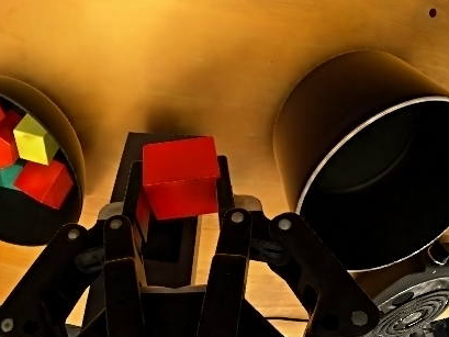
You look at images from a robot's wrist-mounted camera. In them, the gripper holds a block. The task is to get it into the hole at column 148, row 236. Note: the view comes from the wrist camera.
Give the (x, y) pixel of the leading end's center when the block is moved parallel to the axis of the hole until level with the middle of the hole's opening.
[191, 219]

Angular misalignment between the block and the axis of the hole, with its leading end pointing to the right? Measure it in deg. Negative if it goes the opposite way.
1

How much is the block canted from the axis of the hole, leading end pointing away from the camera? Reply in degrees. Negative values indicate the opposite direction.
-5

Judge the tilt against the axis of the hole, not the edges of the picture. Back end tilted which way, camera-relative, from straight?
Away from the camera.

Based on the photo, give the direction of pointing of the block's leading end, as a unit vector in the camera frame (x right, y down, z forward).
[0.09, 0.71, 0.70]

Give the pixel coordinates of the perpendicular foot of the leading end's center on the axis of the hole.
[138, 216]

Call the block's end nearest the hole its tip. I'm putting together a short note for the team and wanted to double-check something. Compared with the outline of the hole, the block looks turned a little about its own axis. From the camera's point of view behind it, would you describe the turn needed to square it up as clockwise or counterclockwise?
Clockwise

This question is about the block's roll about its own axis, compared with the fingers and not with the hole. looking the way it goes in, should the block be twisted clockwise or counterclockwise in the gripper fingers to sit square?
clockwise

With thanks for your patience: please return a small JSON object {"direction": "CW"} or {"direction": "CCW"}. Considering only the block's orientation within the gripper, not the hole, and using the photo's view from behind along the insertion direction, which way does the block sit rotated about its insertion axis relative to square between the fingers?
{"direction": "CCW"}

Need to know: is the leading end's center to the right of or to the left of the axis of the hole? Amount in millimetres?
Right, 29.3 mm

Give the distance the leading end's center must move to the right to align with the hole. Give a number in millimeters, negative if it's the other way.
-29.3

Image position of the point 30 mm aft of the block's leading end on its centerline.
[180, 165]

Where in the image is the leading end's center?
[187, 197]

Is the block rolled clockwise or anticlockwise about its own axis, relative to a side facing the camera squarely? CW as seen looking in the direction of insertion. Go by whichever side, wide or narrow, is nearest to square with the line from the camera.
Clockwise
